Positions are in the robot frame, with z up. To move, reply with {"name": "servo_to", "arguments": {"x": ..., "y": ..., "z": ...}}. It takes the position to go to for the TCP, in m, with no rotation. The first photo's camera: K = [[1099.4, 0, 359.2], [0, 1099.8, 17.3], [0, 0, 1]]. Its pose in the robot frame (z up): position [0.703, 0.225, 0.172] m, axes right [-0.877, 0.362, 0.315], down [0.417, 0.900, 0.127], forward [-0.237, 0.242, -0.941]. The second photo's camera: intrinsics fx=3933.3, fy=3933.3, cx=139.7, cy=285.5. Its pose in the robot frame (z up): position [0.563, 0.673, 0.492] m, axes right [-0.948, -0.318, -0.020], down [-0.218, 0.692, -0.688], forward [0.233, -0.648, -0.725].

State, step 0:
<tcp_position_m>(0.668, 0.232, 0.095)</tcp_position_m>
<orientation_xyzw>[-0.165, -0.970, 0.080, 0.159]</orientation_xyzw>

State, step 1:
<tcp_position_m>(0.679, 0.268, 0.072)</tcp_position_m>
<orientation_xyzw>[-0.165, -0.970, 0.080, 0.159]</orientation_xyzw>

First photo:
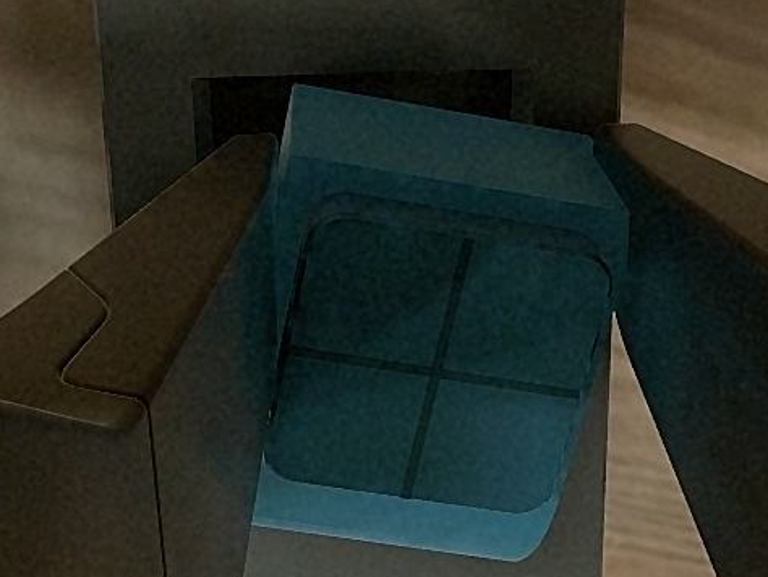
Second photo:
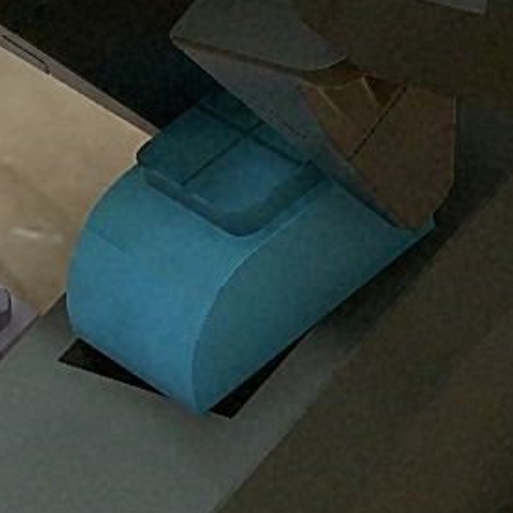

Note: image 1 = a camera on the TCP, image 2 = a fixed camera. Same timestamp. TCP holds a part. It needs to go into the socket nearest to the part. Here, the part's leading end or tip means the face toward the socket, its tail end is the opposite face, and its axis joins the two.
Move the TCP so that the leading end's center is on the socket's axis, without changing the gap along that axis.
{"name": "servo_to", "arguments": {"x": 0.681, "y": 0.266, "z": 0.071}}
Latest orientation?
[-0.165, -0.970, 0.080, 0.159]
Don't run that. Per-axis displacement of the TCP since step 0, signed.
(0.011, 0.036, -0.023)
